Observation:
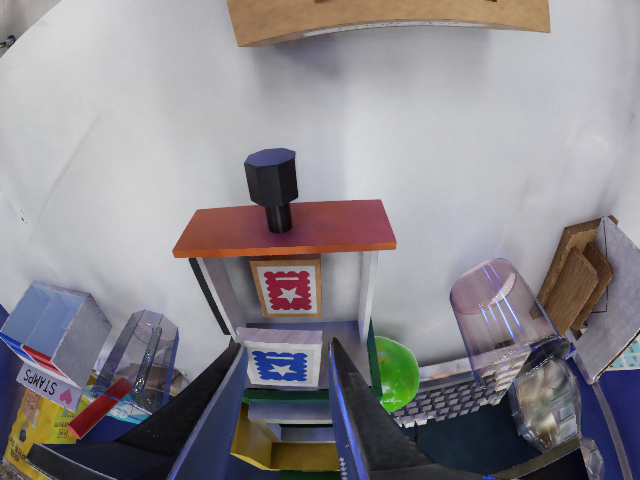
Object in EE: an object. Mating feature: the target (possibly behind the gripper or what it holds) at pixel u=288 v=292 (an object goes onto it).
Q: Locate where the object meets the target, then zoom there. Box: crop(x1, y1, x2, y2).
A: crop(190, 200, 400, 410)
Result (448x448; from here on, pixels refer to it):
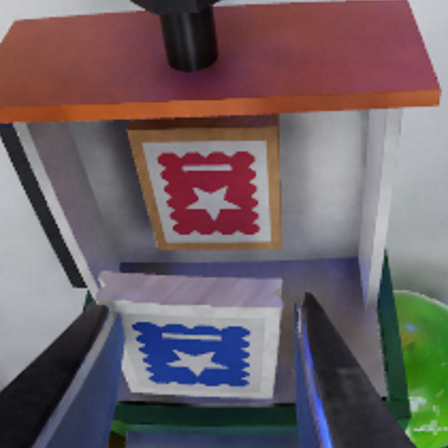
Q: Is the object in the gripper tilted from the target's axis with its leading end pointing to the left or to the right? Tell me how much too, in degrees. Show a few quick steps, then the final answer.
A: Leading end at (196, 331)
10 mm back along its center line: (193, 376)
If it were straight, that would be at (193, 376)
The difference has a component of 0.5 px to the right
At about 5.32 px/mm, that's 0.5 / 5.32 = 0.1 mm
Its tail end leans asin(0.1 / 10) = 1° that way, so its leading end points to the left
Final answer: Left, 1°
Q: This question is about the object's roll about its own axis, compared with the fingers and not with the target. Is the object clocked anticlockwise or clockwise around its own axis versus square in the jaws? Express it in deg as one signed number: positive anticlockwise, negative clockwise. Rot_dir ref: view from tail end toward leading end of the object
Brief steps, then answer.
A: Across its leading end, its midline runs from (118, 326) to (276, 333)
Square in the fingers, that would run from (119, 327) to (276, 332)
So it's rolled about 1° clockwise
Final answer: -1
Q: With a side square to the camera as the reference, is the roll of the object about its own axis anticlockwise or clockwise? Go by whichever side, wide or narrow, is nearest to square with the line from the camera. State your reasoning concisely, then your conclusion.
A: Across its leading end, its midline runs from (118, 326) to (276, 333)
Square to the camera, that would run from (118, 323) to (275, 336)
So it's rolled about 5° anticlockwise
Final answer: Anticlockwise
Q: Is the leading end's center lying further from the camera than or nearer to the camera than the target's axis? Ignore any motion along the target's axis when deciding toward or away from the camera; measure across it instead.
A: Further
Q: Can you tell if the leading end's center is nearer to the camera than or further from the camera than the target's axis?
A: Further
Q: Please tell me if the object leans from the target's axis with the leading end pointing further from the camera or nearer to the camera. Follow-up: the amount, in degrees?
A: Nearer, 1°
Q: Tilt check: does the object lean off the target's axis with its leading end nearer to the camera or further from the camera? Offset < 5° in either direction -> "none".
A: none
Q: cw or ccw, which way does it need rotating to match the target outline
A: ccw
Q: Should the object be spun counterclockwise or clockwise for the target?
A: Counterclockwise
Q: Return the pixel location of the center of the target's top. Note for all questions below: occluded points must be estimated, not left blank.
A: (209, 196)
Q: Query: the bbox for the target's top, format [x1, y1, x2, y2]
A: [125, 127, 280, 251]
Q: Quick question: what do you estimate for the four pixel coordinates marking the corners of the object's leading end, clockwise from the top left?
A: (100, 270), (282, 278), (272, 374), (133, 368)
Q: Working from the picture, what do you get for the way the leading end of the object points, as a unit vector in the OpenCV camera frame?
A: [-0.02, -0.63, 0.78]
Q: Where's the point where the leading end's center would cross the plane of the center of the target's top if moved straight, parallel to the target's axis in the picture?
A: (207, 210)
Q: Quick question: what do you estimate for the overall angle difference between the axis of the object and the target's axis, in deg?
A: 1°
